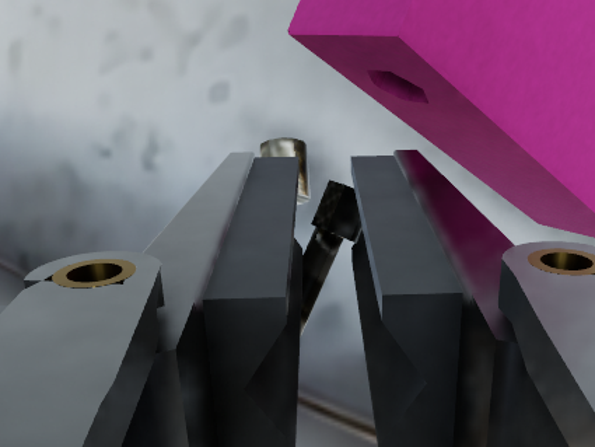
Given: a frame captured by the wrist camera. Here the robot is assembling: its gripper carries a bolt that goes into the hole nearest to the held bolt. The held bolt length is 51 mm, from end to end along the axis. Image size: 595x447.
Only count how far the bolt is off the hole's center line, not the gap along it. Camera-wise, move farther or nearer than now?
Farther
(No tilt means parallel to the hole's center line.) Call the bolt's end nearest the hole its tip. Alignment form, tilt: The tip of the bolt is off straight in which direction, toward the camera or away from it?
The tip is off straight by 3° toward the camera.
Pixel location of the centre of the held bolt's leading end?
(352, 189)
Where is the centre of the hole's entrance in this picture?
(398, 86)
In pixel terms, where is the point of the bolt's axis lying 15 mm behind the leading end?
(319, 267)
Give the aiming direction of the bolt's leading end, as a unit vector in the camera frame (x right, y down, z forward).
[0.40, -0.91, -0.08]
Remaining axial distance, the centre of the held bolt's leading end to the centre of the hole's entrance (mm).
20.3 mm
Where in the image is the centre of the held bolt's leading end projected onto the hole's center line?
(353, 191)
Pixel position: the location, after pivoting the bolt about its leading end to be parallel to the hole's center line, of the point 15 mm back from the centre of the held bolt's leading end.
(319, 267)
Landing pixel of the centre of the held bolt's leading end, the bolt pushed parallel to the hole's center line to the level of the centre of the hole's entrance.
(397, 83)
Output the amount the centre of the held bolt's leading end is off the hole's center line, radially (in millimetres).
2.0 mm
